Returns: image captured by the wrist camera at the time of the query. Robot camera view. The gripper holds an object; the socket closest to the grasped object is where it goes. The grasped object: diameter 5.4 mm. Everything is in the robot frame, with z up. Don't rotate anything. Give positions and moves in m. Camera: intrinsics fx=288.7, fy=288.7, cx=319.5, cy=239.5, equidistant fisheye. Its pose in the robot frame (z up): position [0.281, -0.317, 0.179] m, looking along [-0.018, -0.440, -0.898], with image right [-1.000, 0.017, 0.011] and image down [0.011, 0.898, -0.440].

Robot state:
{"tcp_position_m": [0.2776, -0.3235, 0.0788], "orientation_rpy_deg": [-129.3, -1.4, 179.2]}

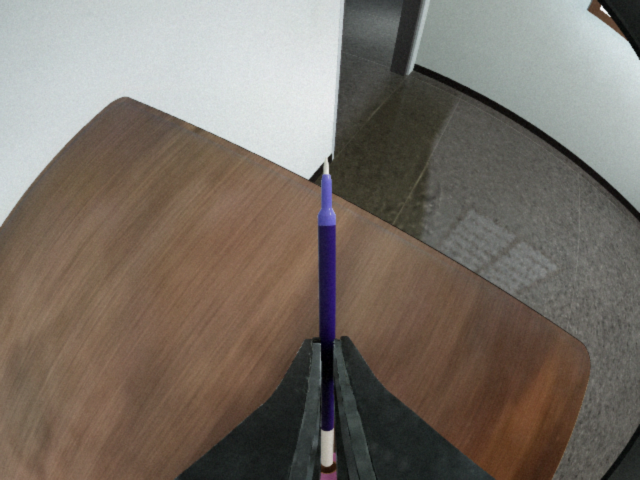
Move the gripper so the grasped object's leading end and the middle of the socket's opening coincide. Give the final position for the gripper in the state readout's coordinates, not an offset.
[0.2776, -0.3208, 0.0777]
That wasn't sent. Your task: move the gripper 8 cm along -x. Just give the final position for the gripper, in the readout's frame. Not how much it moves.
[0.1976, -0.3235, 0.0788]
